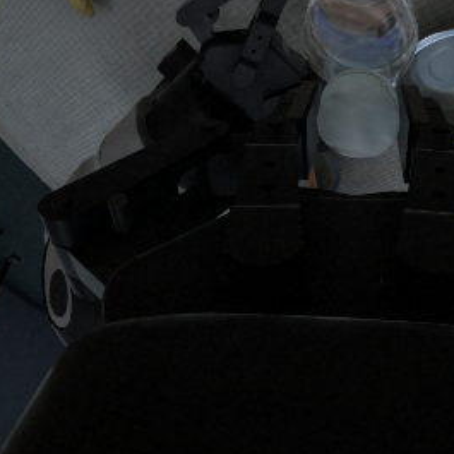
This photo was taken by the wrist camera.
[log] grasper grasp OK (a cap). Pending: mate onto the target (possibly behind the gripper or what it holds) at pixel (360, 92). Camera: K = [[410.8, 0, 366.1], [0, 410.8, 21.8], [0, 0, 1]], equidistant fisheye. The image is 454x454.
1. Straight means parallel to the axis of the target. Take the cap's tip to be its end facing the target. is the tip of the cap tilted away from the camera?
yes

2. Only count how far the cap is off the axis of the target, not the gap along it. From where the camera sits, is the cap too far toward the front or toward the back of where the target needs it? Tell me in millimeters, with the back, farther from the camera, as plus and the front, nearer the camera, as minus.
+2.1 mm
